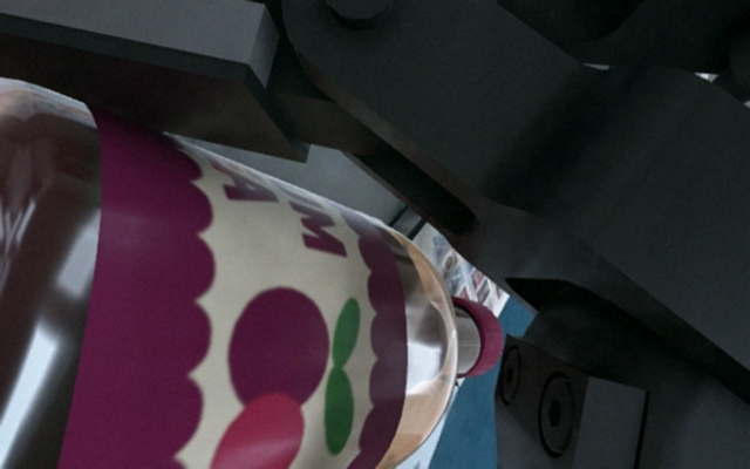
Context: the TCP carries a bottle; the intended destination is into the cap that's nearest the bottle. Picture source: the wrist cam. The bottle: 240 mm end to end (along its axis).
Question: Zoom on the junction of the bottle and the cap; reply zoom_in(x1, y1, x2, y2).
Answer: zoom_in(200, 139, 530, 469)
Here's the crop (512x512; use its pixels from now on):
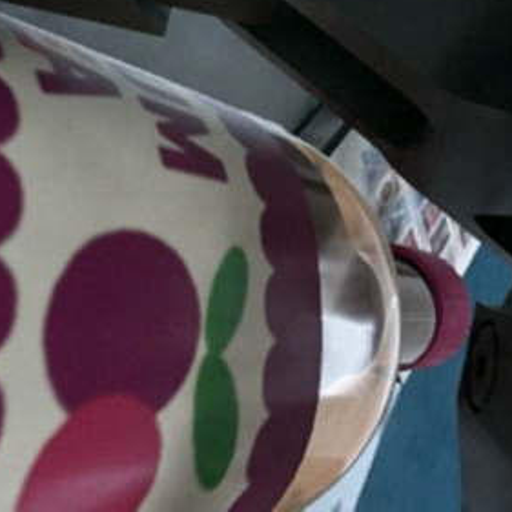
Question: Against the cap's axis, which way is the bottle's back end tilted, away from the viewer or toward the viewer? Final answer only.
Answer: toward
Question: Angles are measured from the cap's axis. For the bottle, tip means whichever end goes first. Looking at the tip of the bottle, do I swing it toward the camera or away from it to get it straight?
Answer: Toward
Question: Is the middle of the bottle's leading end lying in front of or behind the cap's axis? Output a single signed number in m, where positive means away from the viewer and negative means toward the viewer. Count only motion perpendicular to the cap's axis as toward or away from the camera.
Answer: -0.0023
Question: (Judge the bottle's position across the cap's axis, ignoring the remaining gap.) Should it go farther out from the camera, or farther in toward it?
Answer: Farther out from the camera, 2.3 mm.
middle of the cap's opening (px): (383, 305)
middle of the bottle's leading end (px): (384, 312)
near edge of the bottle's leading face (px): (435, 313)
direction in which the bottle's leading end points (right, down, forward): [0.59, 0.21, 0.78]
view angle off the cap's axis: 28°
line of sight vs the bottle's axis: 26°
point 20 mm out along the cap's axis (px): (339, 304)
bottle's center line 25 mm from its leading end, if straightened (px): (325, 313)
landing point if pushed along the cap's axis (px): (392, 312)
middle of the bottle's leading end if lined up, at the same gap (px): (375, 305)
